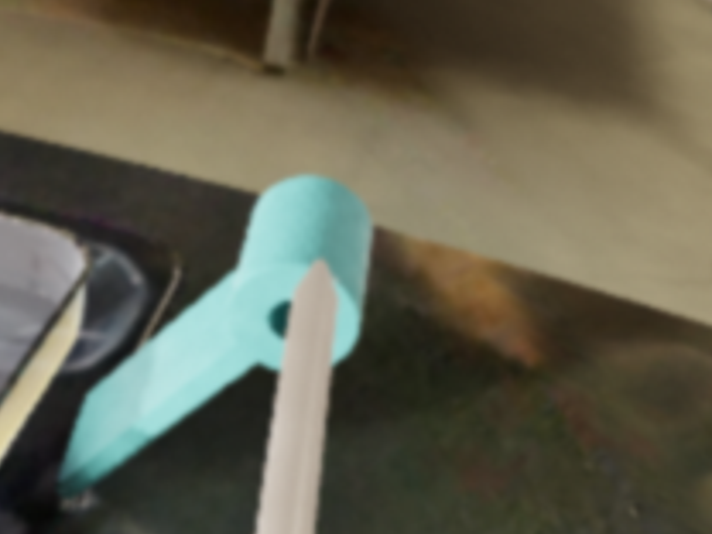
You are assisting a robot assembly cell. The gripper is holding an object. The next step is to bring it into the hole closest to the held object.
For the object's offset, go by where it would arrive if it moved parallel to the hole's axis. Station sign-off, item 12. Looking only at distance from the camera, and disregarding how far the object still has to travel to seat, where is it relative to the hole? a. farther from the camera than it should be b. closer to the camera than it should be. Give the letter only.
b
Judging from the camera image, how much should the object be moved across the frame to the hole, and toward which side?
2 mm toward the left
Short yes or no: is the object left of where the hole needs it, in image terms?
No
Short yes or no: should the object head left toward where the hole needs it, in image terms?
Yes
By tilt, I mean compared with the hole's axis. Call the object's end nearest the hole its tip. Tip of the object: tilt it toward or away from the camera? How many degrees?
Toward, 2°
